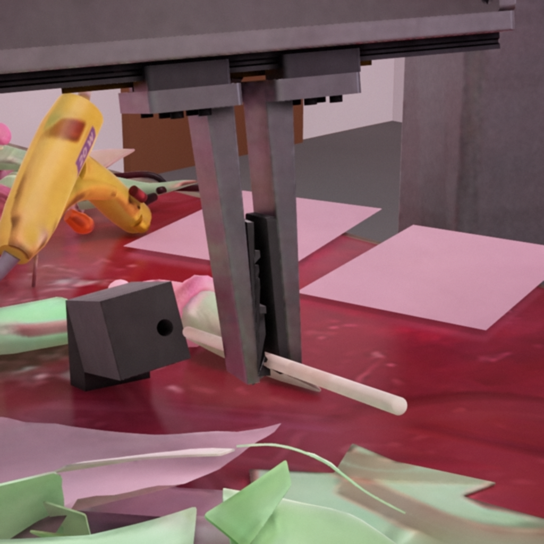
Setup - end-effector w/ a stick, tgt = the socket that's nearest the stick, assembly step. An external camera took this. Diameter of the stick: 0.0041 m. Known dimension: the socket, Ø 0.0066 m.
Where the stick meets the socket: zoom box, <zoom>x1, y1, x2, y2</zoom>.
<zoom>130, 290, 230, 390</zoom>
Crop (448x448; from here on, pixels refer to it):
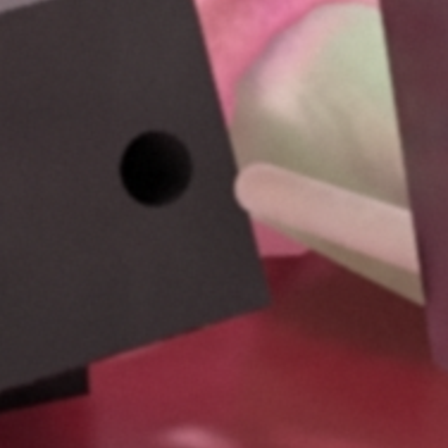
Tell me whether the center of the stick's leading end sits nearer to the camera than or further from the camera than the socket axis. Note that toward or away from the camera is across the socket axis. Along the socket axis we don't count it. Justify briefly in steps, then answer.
Leading end at (258, 187), socket at (156, 168)
Gap along the axis ≈ 20.2 mm
Pushed straight in, it lands at (174, 179)
Its miss has a component of 19.5 px further from the camera
Scale that way ≈ 10.85 px/mm
Offset = 19.5 / 10.85 = 1.8 mm
Answer: Further
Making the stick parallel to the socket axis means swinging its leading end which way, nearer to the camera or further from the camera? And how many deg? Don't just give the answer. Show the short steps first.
If it were straight, the stick would be seen about 21° from end-on
It's seen about 17° from end-on
Its tail end leans 21 - 17 = 4° nearer to the camera, so its leading end points further from the camera
Answer: Nearer, 4°
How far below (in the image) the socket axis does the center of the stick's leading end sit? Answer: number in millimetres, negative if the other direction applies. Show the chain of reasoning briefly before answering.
Leading end at (258, 187), socket at (156, 168)
Gap along the axis ≈ 20.2 mm
Pushed straight in, it lands at (174, 179)
Its miss has a component of 9.1 px toward the bottom of the picture
Scale that way ≈ 11.52 px/mm
Offset = 9.1 / 11.52 = 0.8 mm
Answer: 0.8
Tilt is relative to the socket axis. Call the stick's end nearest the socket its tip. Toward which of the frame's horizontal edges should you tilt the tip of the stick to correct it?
Toward the bottom edge
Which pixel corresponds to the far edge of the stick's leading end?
(282, 189)
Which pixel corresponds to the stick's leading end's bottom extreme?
(255, 212)
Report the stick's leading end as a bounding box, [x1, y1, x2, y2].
[233, 162, 282, 212]
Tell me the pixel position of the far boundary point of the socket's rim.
(192, 172)
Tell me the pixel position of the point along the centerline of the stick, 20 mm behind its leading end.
(327, 211)
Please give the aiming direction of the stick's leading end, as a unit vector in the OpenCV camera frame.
[-0.35, -0.05, 0.94]
